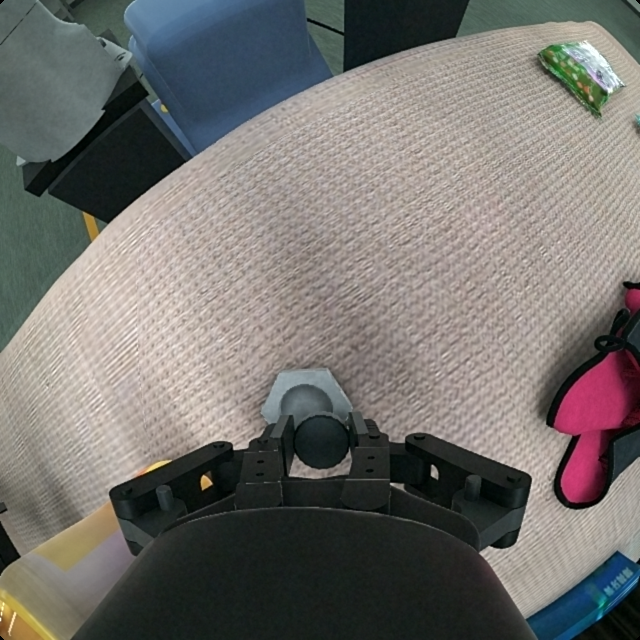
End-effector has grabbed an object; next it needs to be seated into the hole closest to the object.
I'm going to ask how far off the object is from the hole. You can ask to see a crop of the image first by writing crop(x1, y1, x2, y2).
crop(260, 360, 420, 520)
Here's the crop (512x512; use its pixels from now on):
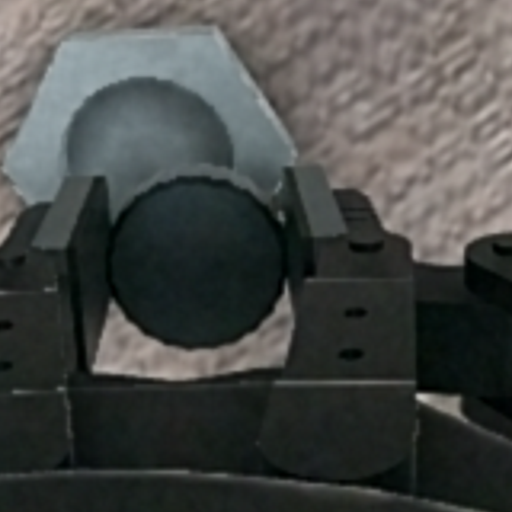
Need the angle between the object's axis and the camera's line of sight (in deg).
12
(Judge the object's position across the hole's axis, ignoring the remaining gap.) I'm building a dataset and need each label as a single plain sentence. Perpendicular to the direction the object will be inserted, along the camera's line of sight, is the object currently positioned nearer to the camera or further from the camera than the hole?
It is positioned further from the camera.
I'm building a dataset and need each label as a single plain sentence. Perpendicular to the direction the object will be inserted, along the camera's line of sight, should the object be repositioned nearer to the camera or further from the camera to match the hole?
It should be repositioned nearer to the camera.
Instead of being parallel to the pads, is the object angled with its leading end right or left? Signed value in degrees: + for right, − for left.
0
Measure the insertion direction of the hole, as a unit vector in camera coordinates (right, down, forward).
[0.04, 0.05, 1.00]
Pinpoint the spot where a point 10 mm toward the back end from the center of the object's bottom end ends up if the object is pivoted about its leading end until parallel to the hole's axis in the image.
[196, 266]
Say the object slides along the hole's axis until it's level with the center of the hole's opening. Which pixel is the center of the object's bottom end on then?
[202, 221]
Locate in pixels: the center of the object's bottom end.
[198, 248]
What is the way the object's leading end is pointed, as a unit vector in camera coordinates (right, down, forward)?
[0.03, 0.17, 0.99]
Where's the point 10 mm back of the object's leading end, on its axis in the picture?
[197, 260]
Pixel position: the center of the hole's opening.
[146, 164]
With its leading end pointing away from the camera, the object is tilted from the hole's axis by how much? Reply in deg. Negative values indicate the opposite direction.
7
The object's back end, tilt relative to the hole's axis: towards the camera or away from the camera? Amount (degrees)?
7 degrees towards
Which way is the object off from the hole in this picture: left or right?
right
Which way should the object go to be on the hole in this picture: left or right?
left
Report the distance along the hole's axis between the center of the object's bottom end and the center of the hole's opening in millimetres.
Unclear when looking along the axis: probably 3 to 24 mm. A side view would help.
